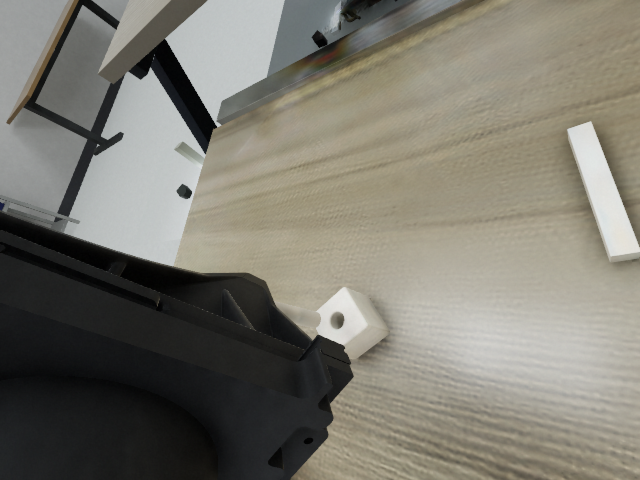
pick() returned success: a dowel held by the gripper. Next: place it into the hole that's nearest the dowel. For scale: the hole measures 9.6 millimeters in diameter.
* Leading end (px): (315, 320)
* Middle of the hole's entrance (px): (336, 320)
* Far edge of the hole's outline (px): (329, 318)
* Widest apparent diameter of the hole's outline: 18 px
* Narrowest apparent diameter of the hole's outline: 14 px
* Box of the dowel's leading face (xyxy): [309, 312, 321, 328]
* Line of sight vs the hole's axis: 36 degrees
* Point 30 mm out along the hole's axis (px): (303, 311)
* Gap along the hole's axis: 15.5 mm
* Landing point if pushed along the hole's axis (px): (331, 324)

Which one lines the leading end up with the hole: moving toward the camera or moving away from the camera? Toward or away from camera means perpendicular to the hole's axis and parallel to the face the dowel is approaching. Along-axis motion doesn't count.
Toward

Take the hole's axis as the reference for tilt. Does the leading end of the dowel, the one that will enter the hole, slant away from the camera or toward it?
toward

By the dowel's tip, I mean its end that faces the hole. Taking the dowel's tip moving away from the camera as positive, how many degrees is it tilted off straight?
-8°
